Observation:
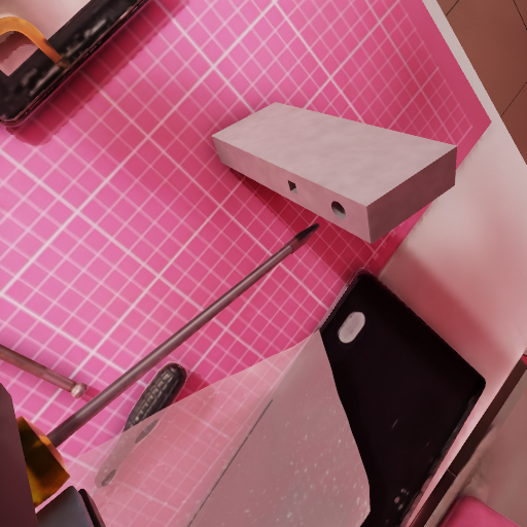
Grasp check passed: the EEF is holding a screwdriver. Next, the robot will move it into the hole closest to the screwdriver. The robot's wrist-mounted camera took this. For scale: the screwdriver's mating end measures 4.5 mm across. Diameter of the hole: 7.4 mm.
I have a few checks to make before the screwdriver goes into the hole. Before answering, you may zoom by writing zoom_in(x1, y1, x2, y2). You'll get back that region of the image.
zoom_in(240, 160, 360, 280)
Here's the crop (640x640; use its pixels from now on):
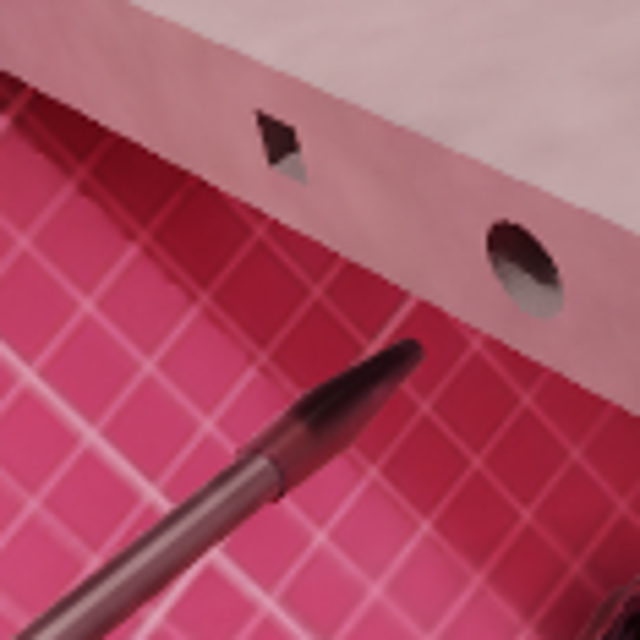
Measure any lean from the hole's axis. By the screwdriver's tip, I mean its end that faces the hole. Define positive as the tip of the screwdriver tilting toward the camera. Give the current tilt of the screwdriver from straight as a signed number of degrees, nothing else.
-20
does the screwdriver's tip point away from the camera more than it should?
yes
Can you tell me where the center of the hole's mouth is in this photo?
(524, 270)
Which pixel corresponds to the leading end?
(412, 350)
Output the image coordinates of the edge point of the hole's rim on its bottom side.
(555, 318)
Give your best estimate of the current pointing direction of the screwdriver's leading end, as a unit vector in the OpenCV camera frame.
[0.63, -0.51, 0.58]
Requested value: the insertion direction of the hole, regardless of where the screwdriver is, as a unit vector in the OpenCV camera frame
[0.80, -0.53, 0.27]
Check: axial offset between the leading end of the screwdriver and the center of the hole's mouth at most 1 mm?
no
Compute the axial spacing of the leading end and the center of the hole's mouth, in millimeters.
9.8 mm
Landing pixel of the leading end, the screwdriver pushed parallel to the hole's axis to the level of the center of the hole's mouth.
(526, 275)
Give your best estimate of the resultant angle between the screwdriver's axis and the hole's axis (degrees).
20°
